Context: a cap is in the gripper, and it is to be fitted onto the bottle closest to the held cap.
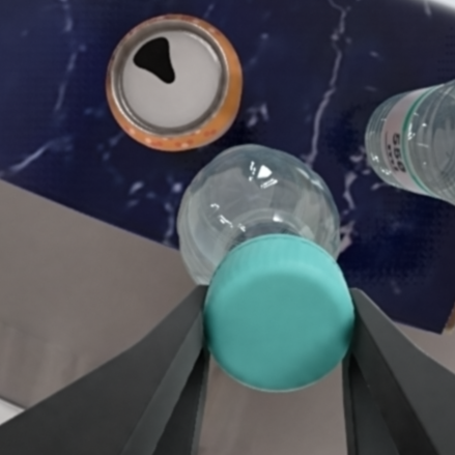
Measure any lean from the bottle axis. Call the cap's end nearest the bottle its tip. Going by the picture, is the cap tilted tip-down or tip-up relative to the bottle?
tip-up

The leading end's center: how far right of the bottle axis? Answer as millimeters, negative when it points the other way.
+0.2

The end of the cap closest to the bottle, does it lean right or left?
It leans right.

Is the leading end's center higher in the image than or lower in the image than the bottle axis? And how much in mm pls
0.0 mm
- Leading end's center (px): (277,300)
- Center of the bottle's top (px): (266,262)
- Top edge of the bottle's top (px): (266,208)
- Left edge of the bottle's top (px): (211,262)
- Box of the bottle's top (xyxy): [212, 208, 320, 313]
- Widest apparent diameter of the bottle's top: 109 px
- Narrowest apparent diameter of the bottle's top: 104 px
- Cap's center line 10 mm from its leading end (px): (278,318)
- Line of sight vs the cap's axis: 22°
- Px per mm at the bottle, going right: 3.4

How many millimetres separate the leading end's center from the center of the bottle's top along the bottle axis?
Hard to tell when looking along the axis: roughly 33 to 49 mm. A side view would settle it.
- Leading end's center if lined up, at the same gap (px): (276,300)
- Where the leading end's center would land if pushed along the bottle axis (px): (267,262)
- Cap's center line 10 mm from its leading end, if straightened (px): (281,314)
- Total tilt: 6°
